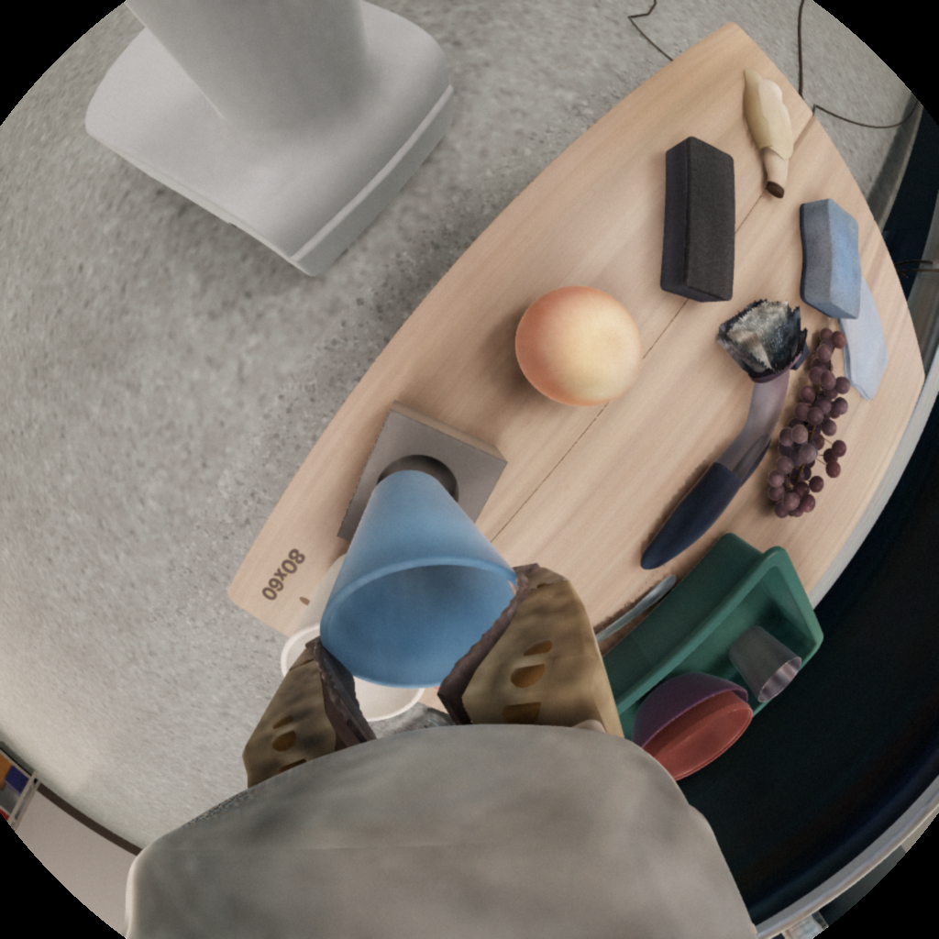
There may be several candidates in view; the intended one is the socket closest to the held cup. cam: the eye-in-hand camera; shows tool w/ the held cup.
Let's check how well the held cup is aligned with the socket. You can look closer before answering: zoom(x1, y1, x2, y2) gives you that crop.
zoom(250, 400, 520, 670)
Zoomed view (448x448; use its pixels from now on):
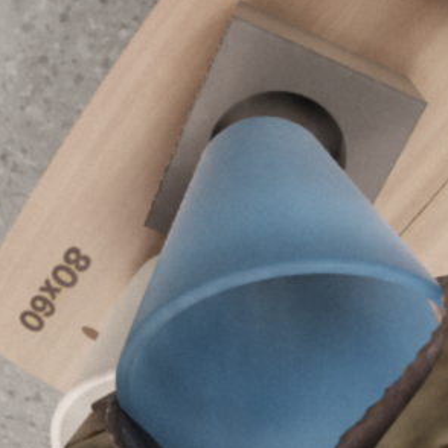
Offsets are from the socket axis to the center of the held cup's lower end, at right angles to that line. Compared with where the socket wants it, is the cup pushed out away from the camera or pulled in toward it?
Pulled in
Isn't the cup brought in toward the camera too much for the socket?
Yes
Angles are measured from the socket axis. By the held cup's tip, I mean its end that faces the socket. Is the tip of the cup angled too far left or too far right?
Too far left
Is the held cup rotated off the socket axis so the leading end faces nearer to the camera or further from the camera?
Nearer
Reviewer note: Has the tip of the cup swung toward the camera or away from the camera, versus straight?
The tip has swung 12.7° toward the camera.
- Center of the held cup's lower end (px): (262, 167)
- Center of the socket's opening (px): (276, 158)
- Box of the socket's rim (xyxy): [207, 91, 346, 219]
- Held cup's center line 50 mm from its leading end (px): (278, 270)
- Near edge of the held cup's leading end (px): (264, 114)
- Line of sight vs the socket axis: 21.5°
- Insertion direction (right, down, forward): [-0.13, -0.31, 0.94]
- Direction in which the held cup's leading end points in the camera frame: [-0.21, -0.51, 0.84]
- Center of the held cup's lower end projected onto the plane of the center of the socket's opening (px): (263, 148)
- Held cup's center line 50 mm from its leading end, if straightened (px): (259, 238)
